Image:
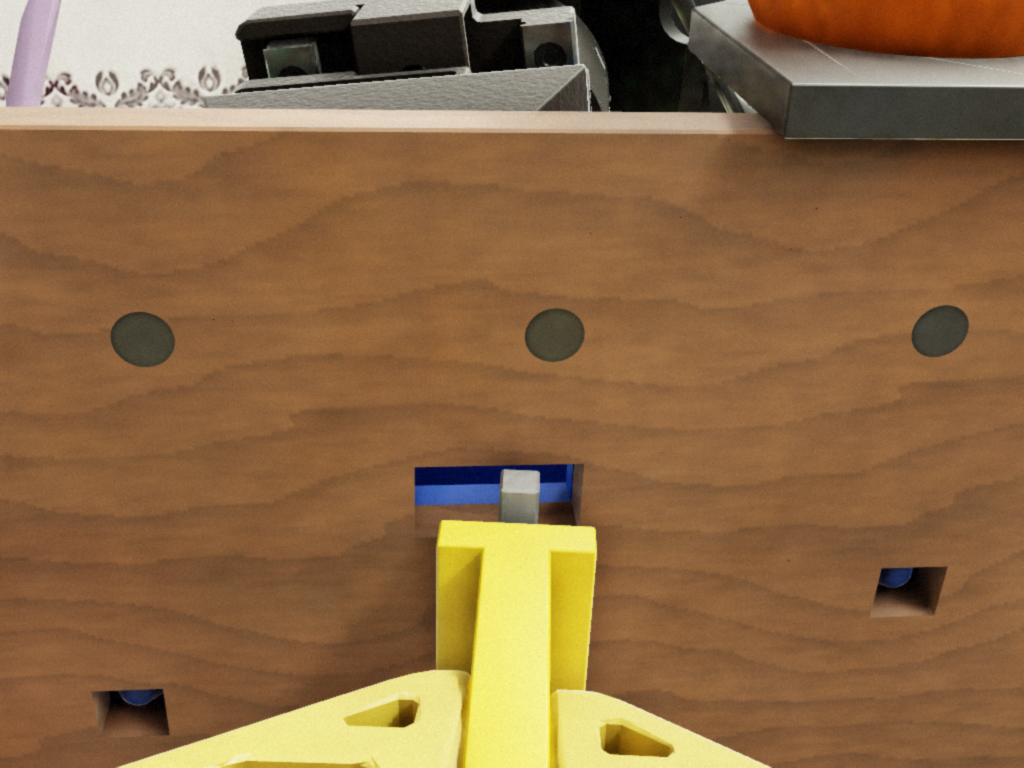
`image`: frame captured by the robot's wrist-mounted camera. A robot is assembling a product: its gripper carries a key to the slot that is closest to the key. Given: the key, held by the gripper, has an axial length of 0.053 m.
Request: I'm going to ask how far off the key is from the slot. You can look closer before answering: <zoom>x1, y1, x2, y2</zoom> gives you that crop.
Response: <zoom>240, 278, 730, 768</zoom>
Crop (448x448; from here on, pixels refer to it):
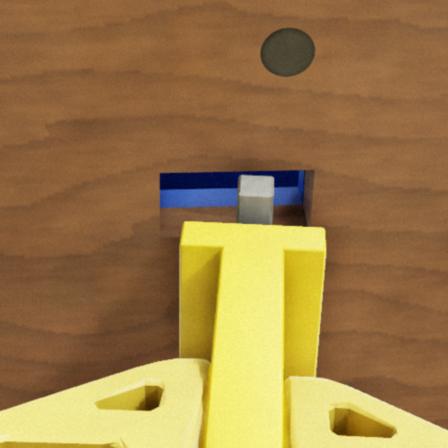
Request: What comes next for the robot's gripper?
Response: Swing the key's rear end 7° to the right, pivoting on its leading end. Shift the key 2 mm to the left and 2 mm nearer to the camera. Then slide it straight in.
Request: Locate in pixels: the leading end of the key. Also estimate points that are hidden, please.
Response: (254,232)
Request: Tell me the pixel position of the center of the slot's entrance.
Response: (236,203)
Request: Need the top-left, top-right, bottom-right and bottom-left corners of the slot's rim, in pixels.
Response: (160,173), (313,170), (309,232), (160,236)
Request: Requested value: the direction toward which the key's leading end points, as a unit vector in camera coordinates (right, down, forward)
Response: [0.03, -0.49, 0.87]
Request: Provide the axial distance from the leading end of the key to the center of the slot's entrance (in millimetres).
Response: 4
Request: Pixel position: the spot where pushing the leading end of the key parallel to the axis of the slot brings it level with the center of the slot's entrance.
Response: (251,213)
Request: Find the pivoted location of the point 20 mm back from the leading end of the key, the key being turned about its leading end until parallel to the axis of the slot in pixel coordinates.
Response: (273,353)
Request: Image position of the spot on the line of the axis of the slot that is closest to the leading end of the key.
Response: (239,221)
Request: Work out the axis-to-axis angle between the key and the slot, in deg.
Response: 7
